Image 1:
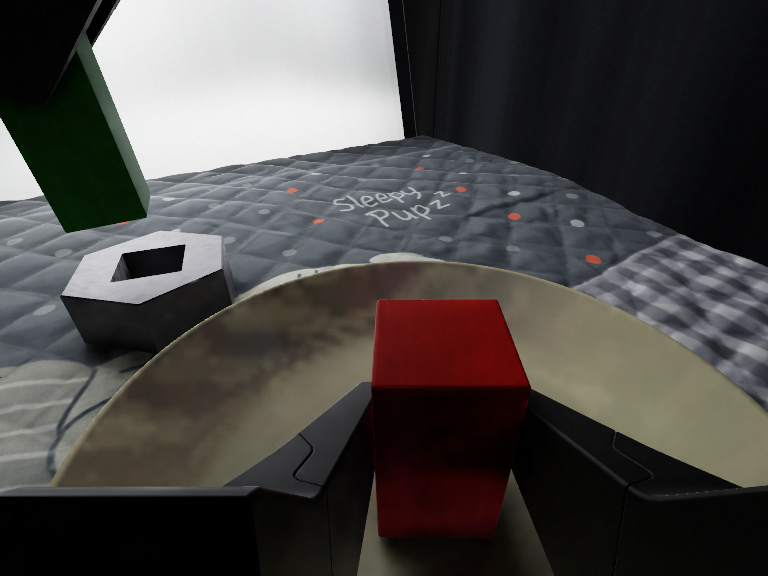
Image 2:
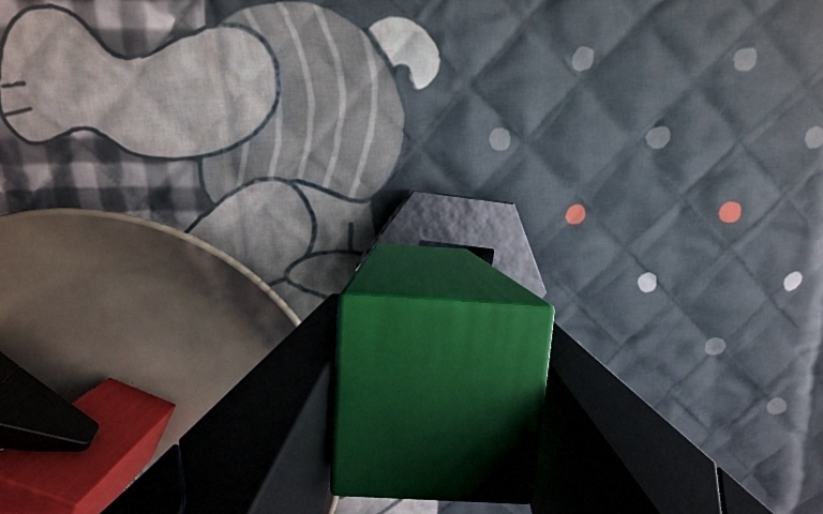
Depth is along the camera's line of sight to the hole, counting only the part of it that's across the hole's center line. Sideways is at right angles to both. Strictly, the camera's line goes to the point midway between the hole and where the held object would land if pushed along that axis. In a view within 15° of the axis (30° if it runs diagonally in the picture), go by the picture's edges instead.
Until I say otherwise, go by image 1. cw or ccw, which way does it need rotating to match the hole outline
cw

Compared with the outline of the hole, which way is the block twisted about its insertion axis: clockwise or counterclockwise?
It's twisted counterclockwise.

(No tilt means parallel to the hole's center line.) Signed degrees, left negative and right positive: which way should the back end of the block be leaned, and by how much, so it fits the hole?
+3.1°

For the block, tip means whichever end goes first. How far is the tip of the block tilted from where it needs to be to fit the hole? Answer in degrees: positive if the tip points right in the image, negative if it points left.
+3.1°

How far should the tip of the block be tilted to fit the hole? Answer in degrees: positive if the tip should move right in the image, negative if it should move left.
-3.1°

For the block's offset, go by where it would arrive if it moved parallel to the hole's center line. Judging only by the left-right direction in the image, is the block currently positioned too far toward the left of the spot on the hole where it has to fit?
Yes

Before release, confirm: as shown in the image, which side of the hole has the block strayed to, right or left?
Left

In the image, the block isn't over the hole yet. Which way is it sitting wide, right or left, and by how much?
Left, 7.0 mm

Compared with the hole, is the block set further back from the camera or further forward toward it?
Further forward

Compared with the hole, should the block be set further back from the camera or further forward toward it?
Further back
